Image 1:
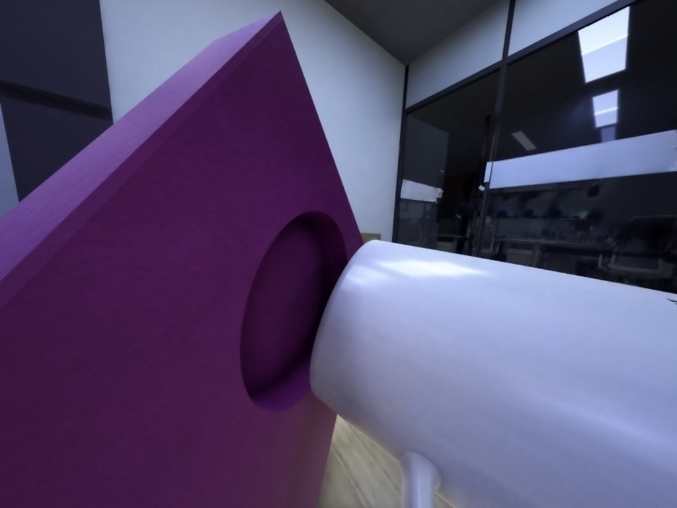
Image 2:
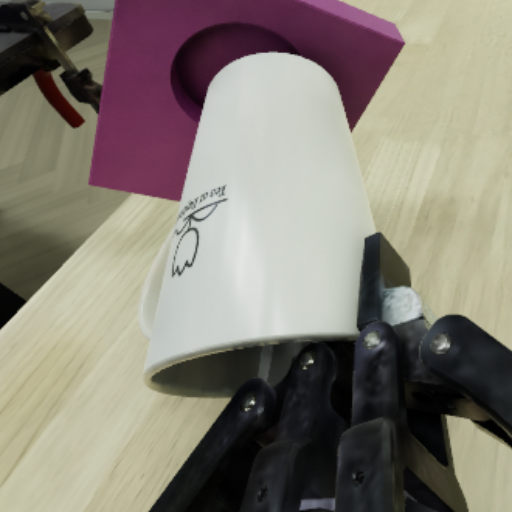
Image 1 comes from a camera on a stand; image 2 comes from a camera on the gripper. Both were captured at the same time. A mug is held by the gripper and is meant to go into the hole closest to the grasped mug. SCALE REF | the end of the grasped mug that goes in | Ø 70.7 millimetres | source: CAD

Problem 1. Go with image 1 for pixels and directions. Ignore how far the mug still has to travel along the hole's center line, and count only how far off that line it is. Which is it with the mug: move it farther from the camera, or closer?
Move it closer to the camera, 17.9 mm.
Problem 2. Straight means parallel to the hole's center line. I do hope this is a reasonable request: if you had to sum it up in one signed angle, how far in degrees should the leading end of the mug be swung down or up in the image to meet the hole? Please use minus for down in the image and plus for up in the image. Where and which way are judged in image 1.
-11°
